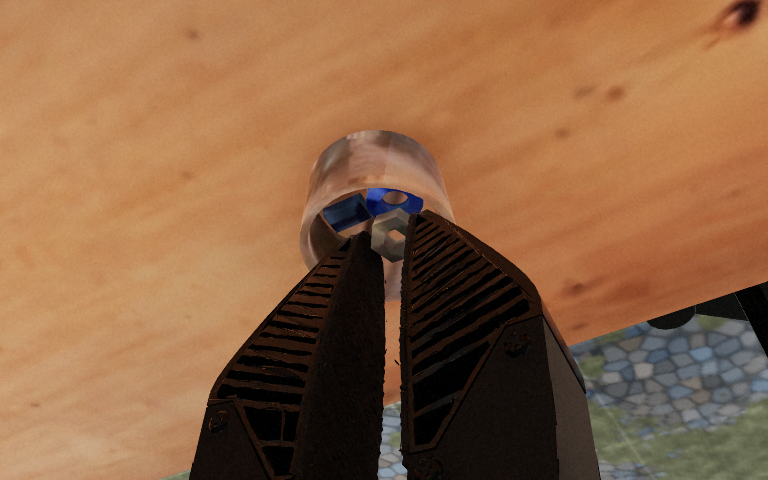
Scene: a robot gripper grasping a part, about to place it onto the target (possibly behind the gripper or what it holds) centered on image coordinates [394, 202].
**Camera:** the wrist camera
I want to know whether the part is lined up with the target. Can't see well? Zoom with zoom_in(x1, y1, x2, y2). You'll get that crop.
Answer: zoom_in(320, 120, 480, 280)
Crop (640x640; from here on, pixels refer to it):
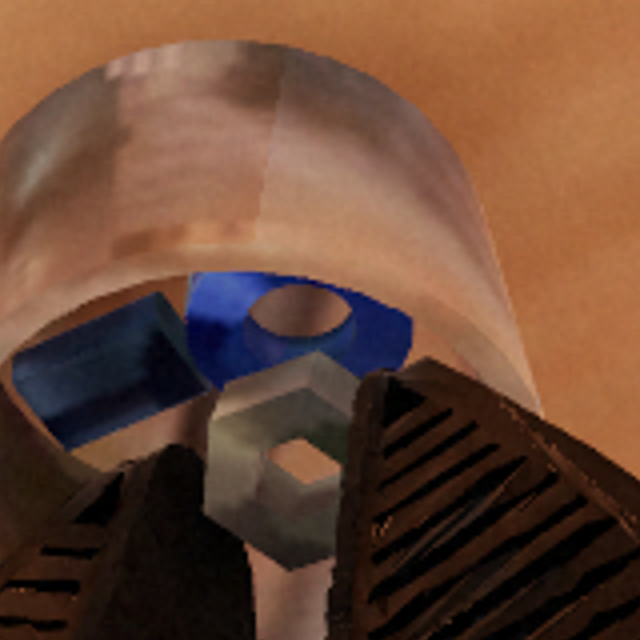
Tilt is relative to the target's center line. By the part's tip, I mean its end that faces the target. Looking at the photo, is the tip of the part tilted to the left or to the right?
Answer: To the right.
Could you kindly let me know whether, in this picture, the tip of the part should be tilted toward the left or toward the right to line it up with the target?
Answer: The tip should be tilted toward the left.
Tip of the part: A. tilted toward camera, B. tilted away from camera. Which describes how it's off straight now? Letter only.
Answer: B
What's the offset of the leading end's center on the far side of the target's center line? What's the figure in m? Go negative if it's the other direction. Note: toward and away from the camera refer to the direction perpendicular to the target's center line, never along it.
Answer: -0.0064
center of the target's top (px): [299, 330]
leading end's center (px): [309, 442]
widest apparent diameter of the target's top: 229 px
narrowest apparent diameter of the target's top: 177 px
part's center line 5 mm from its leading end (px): [297, 481]
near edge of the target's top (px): [300, 238]
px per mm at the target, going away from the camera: 11.2
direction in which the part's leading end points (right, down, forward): [0.17, -0.48, 0.86]
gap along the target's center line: 0.0189 m
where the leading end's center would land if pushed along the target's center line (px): [311, 257]
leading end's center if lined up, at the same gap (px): [296, 517]
